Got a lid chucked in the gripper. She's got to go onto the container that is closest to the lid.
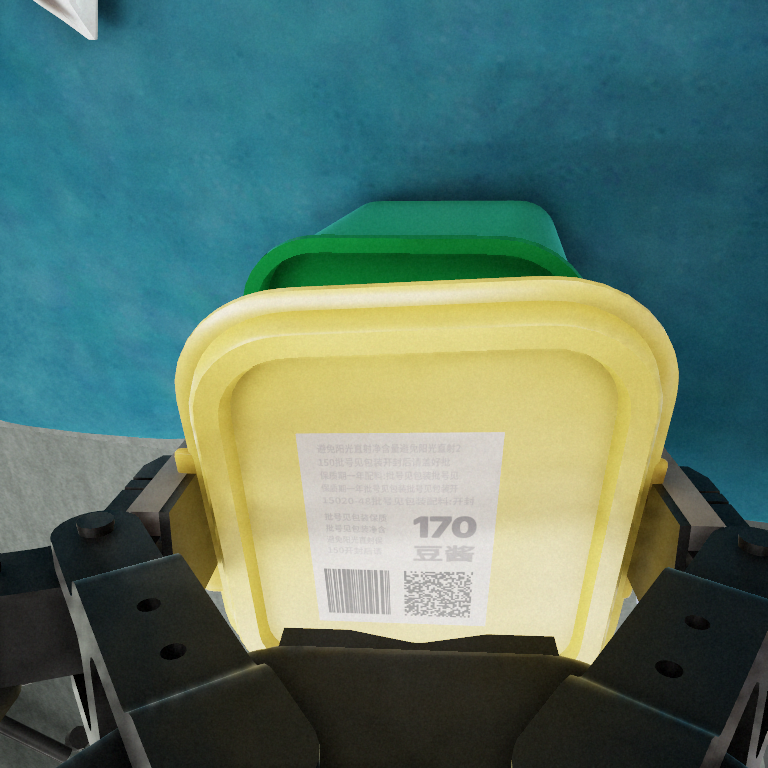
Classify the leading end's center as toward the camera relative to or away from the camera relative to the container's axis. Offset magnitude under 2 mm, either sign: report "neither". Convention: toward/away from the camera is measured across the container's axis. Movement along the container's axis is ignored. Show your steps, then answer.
Leading end at (417, 516), container at (411, 436)
Gap along the axis ≈ 34.4 mm
Pushed straight on, it lands at (447, 407)
Its miss has a component of 38.8 px toward the camera
Scale that way ≈ 3.69 px/mm
Offset = 38.8 / 3.69 = 10.5 mm
Answer: toward
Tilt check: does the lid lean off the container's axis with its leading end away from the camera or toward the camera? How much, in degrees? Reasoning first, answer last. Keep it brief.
Leading end at (417, 516)
10 mm back along its center line: (416, 562)
If it were straight, that would be at (405, 557)
The difference has a component of 2.1 px away from the camera
At about 4.23 px/mm, that's 2.1 / 4.23 = 0.5 mm
Its tail end leans asin(0.5 / 10) = 3° that way, so its leading end points toward the camera
Answer: 3° toward
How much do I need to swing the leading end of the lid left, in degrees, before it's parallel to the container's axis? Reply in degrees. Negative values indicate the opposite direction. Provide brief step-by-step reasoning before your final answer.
Leading end at (417, 516)
10 mm back along its center line: (416, 562)
If it were straight, that would be at (405, 557)
The difference has a component of 11.6 px right
At about 6.09 px/mm, that's 11.6 / 6.09 = 1.9 mm
Its tail end leans asin(1.9 / 10) = 11° that way, so its leading end points left
Answer: -11
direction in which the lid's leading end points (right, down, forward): [0.05, -0.61, 0.79]
